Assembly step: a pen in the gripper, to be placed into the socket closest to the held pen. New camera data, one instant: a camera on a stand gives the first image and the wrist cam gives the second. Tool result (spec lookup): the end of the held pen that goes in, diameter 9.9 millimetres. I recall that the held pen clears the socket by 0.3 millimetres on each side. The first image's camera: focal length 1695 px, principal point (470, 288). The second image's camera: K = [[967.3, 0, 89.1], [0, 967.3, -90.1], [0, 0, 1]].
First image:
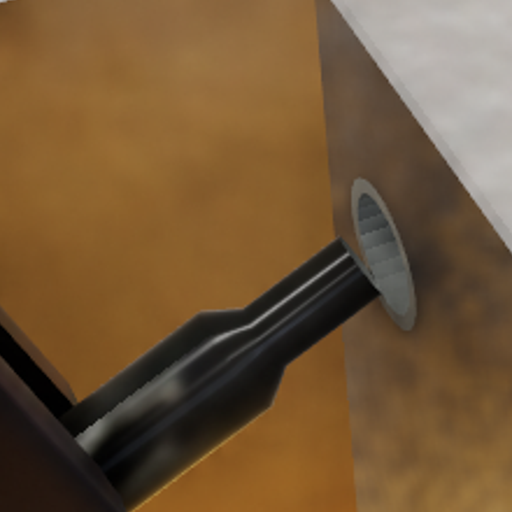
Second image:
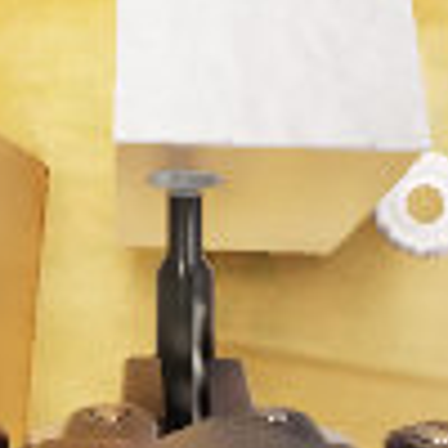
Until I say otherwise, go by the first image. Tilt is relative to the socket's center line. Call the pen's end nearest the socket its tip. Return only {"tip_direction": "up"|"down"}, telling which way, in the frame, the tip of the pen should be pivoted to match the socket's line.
{"tip_direction": "down"}

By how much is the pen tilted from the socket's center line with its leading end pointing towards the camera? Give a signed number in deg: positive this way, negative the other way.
19

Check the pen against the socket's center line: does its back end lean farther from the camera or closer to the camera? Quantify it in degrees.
19° farther

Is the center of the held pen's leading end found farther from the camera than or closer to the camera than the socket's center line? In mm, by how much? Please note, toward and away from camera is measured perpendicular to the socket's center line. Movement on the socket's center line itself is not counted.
0 mm
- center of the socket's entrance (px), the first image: (382, 254)
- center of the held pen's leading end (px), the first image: (360, 264)
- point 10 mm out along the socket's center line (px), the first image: (269, 292)
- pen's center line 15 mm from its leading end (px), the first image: (217, 373)
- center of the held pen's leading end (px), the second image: (184, 192)
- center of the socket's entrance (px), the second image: (184, 180)
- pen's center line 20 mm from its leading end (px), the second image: (184, 313)
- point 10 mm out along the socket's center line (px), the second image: (185, 241)
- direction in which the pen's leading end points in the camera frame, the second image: [0.01, -1.00, 0.07]
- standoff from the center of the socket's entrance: 2 mm
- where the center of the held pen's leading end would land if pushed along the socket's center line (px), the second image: (184, 180)
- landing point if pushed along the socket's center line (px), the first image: (382, 257)

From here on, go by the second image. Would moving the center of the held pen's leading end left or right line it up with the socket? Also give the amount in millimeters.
0 mm
